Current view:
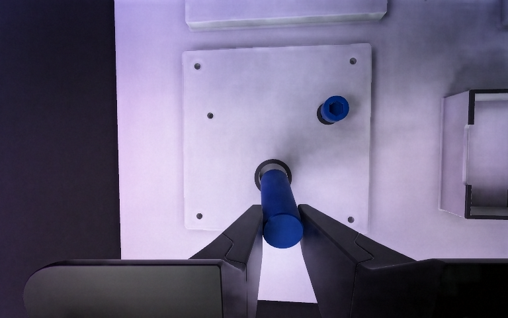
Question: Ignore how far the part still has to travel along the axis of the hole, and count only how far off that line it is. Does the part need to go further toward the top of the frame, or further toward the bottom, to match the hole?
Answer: Further toward the top

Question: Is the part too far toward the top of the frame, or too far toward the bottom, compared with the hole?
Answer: Too far toward the bottom

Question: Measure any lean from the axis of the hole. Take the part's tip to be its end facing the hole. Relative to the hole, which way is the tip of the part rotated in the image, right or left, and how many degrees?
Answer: Left, 4.4 degrees

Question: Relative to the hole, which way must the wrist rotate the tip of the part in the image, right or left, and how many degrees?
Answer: Right, 4.4 degrees

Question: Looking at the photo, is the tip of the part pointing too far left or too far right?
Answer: It's pointing too far left.

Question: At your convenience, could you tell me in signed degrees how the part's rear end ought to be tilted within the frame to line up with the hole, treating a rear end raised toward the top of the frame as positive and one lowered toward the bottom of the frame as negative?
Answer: +14.8°

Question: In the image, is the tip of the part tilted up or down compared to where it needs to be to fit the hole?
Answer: up
